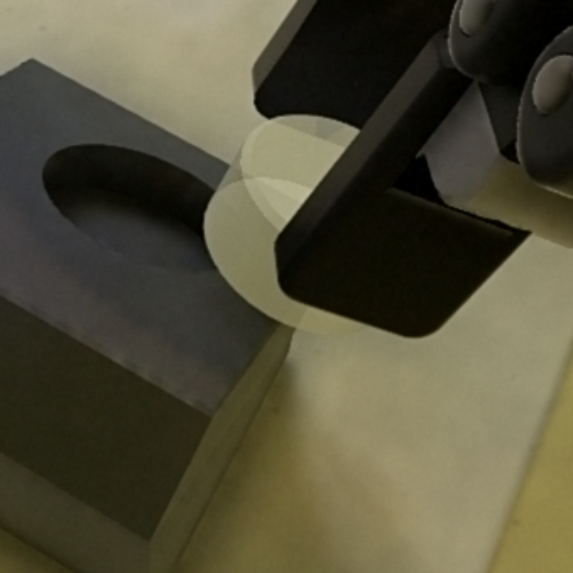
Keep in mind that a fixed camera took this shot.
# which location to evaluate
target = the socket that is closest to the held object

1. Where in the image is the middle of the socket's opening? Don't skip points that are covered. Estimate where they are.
(145, 204)
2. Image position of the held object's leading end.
(299, 253)
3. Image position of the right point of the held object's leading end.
(389, 301)
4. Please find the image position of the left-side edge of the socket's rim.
(47, 159)
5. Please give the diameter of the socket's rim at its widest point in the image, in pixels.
217
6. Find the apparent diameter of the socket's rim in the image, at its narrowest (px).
103
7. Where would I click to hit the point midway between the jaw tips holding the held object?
(331, 206)
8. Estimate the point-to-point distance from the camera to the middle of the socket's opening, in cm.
19.4 cm
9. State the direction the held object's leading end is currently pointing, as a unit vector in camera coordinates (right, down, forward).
[-0.33, 0.64, 0.69]
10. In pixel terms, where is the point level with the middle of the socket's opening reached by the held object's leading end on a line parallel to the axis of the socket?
(280, 289)
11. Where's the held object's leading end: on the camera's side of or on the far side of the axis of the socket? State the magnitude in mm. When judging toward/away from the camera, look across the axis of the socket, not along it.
6 mm to the camera's side
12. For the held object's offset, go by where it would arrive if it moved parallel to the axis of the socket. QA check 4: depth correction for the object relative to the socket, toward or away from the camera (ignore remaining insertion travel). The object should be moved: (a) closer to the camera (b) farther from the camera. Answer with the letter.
b
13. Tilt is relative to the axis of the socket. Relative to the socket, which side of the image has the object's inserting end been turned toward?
Left
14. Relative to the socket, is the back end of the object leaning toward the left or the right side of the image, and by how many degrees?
Toward the right side, 4 degrees
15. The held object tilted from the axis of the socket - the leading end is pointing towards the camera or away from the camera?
away
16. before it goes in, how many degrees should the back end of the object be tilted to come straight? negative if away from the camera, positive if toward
-13°
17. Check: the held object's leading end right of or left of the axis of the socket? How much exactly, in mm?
21 mm right
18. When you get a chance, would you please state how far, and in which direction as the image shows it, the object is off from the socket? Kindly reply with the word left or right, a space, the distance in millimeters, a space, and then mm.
right 21 mm
